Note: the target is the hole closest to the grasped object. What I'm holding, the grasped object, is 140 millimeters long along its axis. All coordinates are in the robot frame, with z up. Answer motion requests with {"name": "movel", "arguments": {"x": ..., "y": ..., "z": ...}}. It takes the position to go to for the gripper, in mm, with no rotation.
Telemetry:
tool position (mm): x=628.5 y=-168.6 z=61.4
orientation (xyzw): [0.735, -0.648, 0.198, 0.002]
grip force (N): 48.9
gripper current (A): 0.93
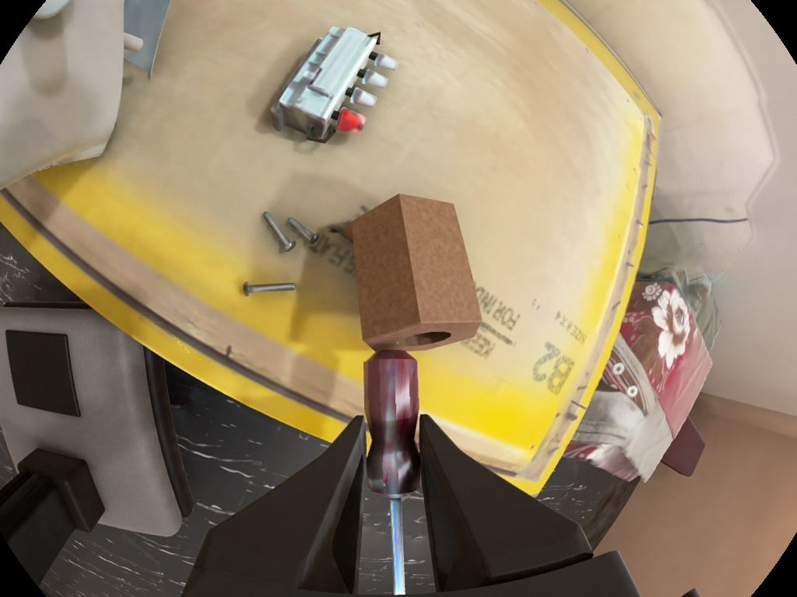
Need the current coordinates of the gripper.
x=628.5 y=-168.6 z=61.4
